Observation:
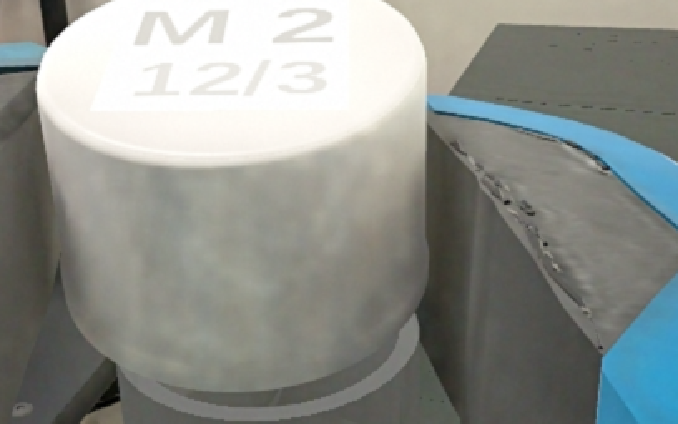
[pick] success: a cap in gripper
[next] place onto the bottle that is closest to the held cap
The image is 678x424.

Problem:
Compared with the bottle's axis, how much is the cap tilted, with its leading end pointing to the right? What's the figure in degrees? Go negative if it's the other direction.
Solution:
-0.1
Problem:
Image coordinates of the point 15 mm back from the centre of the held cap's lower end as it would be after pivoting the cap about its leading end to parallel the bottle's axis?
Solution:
[236, 135]
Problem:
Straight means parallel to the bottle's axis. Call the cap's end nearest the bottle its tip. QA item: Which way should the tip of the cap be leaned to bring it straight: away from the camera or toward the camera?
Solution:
The tip should be leaned 11.1° toward the camera.
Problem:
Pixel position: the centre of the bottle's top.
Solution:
[266, 327]
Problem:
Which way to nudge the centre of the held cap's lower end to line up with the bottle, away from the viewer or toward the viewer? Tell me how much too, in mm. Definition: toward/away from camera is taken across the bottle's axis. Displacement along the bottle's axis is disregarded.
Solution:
toward, 2 mm
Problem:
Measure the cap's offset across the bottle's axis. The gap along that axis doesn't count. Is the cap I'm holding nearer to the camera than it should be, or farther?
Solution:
It's farther than it should be.
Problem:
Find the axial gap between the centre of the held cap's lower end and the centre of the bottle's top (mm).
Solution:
8 mm
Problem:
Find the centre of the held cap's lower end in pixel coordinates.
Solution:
[246, 257]
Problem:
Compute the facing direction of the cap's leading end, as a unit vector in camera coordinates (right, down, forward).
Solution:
[0.05, 0.86, 0.51]
